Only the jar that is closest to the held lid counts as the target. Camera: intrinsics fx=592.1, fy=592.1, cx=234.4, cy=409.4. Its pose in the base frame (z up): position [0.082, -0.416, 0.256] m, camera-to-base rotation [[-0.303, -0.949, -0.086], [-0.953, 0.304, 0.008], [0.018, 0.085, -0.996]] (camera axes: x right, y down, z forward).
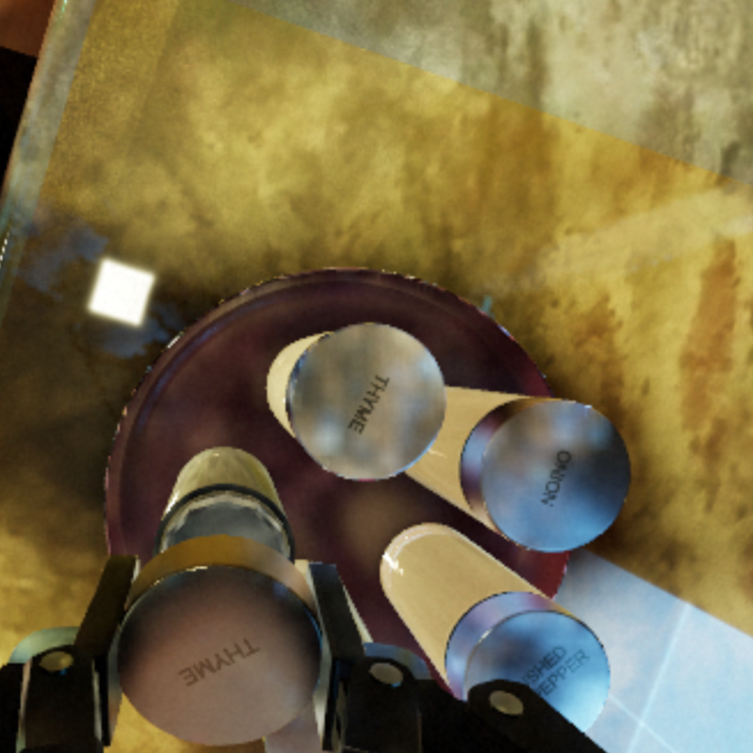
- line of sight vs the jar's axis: 20°
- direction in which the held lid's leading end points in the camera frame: [0.01, -0.24, 0.97]
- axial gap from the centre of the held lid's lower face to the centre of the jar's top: 36 mm
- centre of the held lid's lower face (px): [220, 622]
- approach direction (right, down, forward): [-0.02, -0.08, 1.00]
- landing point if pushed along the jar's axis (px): [221, 566]
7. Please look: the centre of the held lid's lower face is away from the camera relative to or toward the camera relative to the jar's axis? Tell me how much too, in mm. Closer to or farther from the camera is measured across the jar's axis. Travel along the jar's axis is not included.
0 mm
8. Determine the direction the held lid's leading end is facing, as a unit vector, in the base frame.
[0.15, -0.07, -0.99]
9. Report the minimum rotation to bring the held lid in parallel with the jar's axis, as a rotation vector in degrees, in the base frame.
[4, 8, 0]
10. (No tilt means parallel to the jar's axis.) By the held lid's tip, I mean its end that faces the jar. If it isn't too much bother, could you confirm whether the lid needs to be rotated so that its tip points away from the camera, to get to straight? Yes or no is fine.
Yes
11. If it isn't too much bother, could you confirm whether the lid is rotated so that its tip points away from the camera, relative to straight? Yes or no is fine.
No
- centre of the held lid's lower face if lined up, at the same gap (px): [224, 622]
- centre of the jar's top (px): [224, 567]
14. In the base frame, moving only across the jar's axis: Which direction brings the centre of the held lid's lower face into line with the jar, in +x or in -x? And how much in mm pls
0 mm
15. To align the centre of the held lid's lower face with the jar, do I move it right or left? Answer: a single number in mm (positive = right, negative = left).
+1
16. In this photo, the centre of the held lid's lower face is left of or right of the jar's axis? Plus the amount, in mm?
left, 1 mm
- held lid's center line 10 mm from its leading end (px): [219, 651]
